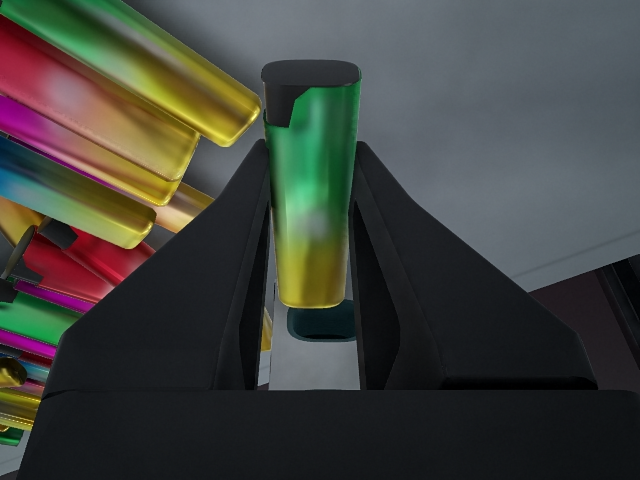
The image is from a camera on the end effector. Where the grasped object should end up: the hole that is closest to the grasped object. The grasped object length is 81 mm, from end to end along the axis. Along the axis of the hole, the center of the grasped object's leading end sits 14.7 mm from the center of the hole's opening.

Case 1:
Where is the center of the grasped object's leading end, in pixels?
(311, 297)
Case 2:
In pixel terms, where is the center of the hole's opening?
(327, 320)
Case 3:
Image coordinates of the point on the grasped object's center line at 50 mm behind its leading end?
(311, 181)
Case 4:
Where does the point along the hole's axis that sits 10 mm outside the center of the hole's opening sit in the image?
(328, 309)
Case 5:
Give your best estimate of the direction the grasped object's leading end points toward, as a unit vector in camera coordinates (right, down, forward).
[-0.01, 0.66, 0.75]
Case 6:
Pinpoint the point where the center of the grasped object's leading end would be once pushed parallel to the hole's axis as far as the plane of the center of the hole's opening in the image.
(311, 313)
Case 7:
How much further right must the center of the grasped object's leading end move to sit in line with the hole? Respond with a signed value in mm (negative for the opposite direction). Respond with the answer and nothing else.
5.9
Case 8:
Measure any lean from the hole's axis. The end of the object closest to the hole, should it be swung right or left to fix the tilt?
It should be swung left.
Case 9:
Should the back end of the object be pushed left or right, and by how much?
Right, 1.8°
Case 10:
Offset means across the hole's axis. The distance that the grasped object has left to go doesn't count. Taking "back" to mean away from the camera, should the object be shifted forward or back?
forward
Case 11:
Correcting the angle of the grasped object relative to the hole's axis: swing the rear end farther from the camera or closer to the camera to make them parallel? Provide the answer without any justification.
Closer
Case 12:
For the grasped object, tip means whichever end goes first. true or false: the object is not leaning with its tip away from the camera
true
